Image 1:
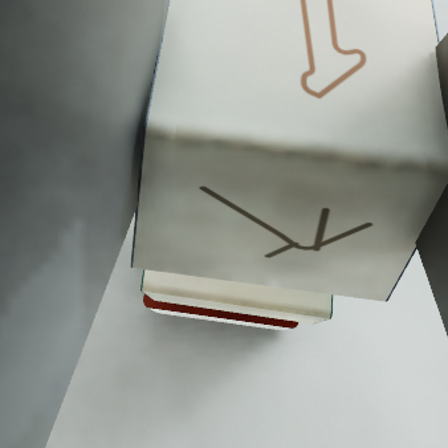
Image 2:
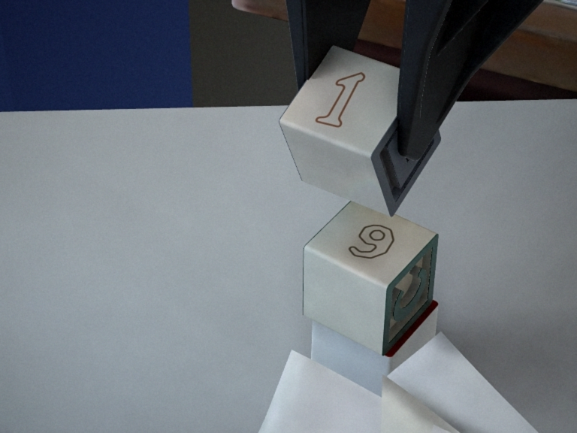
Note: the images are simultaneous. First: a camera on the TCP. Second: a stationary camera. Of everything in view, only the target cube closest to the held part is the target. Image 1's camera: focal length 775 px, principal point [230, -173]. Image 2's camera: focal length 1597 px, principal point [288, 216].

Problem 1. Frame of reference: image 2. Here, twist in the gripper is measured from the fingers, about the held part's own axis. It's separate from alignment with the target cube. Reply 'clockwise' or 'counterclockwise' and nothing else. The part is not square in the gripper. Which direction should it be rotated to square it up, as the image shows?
clockwise
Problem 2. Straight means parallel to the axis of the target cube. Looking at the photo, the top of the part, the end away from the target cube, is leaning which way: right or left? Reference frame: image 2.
left
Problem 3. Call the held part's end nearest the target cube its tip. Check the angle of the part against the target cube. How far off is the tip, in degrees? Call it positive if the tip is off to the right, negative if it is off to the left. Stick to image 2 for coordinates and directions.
+12°
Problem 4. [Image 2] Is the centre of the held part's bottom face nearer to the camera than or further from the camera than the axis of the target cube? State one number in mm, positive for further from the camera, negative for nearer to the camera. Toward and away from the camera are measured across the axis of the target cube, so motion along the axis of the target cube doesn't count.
+0.9
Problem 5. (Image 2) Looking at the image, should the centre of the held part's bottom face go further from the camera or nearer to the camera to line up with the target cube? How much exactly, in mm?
nearer, 0.9 mm
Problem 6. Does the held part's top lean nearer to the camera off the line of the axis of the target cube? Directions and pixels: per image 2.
yes
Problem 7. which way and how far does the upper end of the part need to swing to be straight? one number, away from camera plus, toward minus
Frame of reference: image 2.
+16°
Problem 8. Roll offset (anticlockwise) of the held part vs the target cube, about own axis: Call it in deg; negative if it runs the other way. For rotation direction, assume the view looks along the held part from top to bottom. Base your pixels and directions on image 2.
+1
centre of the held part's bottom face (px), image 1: [263, 170]
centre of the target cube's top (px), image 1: [245, 200]
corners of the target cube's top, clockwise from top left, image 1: [170, 97], [342, 120], [333, 319], [138, 291]
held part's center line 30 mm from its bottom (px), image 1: [294, 25]
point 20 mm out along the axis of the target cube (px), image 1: [249, 179]
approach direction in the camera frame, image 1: [-0.01, 0.55, 0.83]
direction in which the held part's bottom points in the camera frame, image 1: [-0.09, 0.80, 0.60]
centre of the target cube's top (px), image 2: [371, 239]
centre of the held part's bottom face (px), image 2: [372, 161]
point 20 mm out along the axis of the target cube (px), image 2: [374, 189]
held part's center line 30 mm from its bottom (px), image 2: [353, 100]
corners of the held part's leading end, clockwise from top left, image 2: [353, 106], [442, 140], [391, 218], [302, 182]
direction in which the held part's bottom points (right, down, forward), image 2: [0.22, 0.53, 0.82]
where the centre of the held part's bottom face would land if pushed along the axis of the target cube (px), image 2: [367, 237]
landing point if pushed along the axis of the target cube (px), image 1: [255, 203]
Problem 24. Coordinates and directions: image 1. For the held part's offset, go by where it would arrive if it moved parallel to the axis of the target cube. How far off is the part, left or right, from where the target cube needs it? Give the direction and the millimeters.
1.5 mm right
